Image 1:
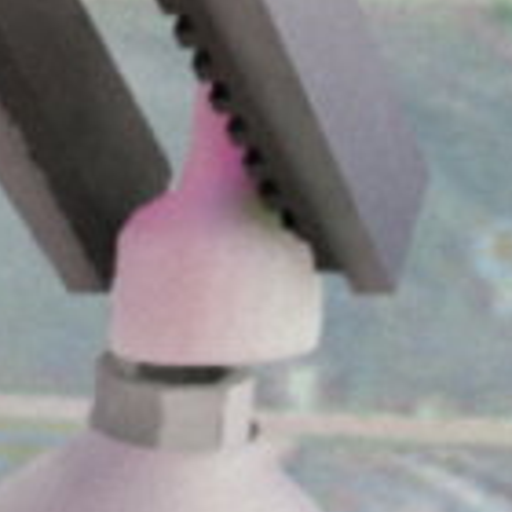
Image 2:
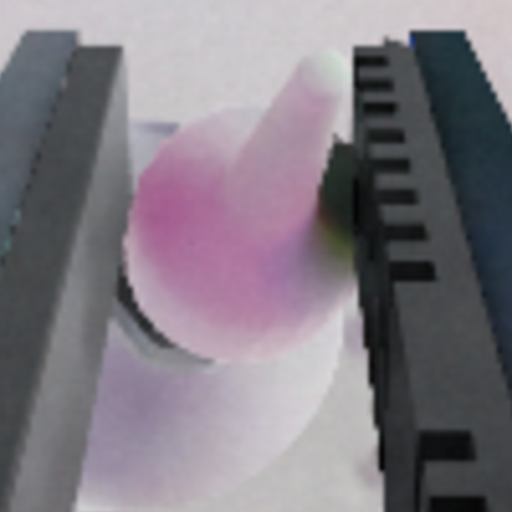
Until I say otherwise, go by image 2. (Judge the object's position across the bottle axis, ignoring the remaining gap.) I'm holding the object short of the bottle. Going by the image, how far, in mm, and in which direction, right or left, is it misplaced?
3 mm, right
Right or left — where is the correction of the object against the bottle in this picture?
Left
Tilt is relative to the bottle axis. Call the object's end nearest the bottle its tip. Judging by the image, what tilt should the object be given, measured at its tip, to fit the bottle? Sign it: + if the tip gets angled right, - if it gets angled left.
-4°
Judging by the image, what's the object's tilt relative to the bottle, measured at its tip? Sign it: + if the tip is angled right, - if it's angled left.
4°
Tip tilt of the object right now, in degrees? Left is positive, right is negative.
-4°
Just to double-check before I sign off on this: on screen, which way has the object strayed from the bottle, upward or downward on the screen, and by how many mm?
Upward, 1 mm
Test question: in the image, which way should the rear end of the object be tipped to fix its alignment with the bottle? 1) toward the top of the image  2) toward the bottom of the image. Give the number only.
2
